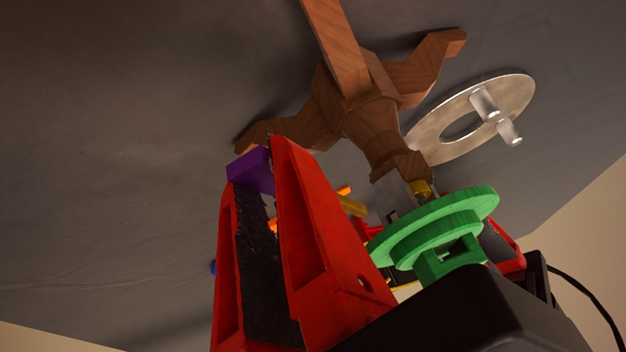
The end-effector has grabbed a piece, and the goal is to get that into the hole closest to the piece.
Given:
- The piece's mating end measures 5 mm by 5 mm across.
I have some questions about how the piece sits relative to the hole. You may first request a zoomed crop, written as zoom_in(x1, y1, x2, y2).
zoom_in(320, 160, 430, 270)
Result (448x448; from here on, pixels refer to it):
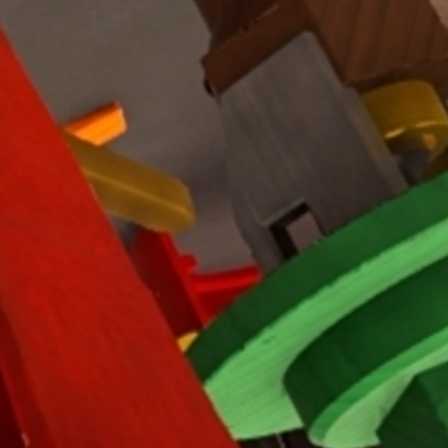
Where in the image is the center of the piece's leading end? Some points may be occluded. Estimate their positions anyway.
(182, 210)
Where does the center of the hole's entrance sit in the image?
(295, 235)
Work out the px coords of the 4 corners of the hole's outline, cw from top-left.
(265, 226), (302, 200), (325, 244), (287, 270)
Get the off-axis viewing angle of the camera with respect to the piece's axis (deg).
34°
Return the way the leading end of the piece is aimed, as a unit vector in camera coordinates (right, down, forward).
[0.60, 0.27, 0.75]
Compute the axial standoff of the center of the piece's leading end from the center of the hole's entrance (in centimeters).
2.4 cm
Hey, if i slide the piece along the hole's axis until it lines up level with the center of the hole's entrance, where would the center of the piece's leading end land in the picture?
(299, 214)
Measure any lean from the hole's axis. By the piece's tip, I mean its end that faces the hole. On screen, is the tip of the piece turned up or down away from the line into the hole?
down
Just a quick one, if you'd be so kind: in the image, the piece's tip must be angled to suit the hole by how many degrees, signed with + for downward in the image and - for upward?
-11°
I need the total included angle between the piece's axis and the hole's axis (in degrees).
11°
